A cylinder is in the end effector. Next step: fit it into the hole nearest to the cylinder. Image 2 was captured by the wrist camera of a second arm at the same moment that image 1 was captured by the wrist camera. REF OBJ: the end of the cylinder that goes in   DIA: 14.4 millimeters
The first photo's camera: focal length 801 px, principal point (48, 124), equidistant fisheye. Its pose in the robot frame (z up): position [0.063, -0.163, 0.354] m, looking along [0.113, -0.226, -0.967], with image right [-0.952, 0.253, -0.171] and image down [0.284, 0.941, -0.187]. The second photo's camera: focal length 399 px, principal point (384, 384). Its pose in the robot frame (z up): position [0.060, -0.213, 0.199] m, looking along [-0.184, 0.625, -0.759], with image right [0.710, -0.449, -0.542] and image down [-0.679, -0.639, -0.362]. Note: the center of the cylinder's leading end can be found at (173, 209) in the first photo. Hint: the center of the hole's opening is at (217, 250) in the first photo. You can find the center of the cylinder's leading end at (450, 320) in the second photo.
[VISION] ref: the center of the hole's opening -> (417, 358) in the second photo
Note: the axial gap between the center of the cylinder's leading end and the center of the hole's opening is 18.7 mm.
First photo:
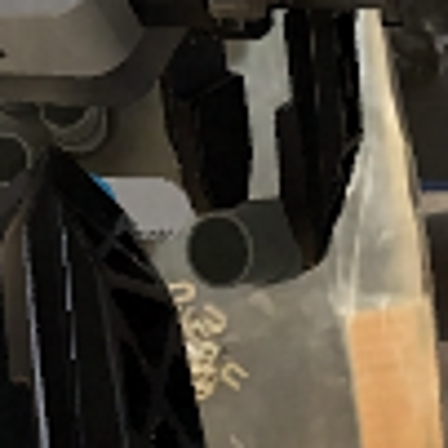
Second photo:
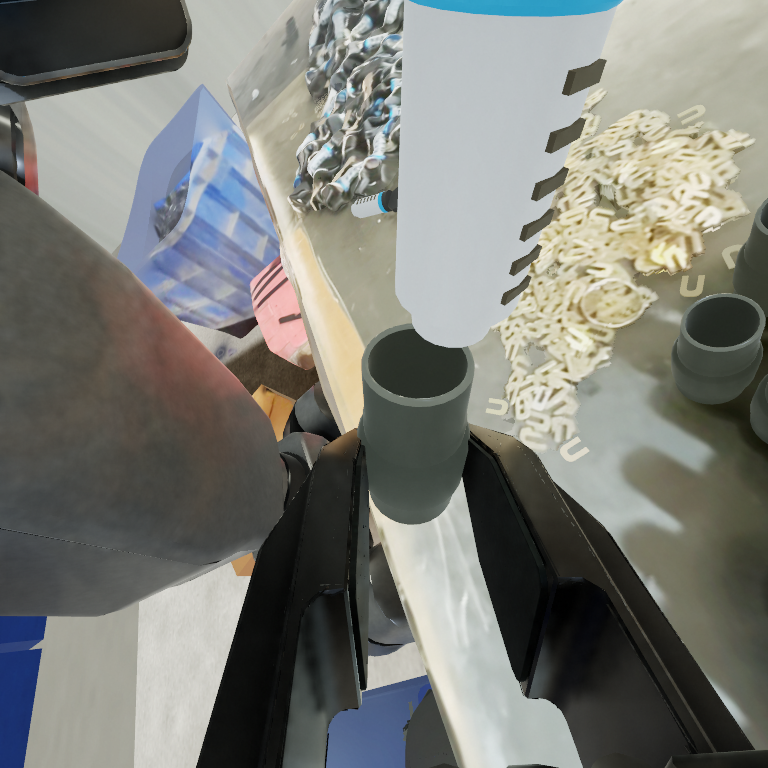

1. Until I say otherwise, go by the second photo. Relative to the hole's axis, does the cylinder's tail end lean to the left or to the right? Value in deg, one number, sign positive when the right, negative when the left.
3

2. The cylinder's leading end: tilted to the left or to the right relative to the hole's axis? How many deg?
3 degrees left

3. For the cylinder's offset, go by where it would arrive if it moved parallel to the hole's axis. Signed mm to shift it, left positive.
4.5 mm

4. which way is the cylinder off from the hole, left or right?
right

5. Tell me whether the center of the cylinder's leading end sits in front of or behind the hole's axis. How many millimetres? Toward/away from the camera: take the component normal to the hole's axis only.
11.5 mm in front

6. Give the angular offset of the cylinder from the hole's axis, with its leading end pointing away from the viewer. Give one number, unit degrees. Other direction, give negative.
2

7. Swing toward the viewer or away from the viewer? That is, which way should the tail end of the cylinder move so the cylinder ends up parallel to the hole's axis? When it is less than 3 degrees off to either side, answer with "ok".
ok

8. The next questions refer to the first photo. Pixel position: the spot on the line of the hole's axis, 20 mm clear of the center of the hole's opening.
(174, 259)

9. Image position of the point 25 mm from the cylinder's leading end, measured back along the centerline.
(106, 210)

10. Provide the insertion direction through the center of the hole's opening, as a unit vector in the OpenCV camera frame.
[0.69, 0.02, 0.73]

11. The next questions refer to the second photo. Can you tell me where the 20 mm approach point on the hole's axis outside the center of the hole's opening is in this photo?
(421, 261)

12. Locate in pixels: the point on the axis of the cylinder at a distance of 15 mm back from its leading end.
(470, 205)

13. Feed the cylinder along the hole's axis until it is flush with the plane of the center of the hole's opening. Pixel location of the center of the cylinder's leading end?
(440, 410)

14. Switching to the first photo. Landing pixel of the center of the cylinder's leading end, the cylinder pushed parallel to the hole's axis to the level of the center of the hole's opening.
(213, 204)

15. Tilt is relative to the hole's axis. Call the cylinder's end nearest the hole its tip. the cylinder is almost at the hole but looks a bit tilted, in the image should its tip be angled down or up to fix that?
its tip should be angled up.
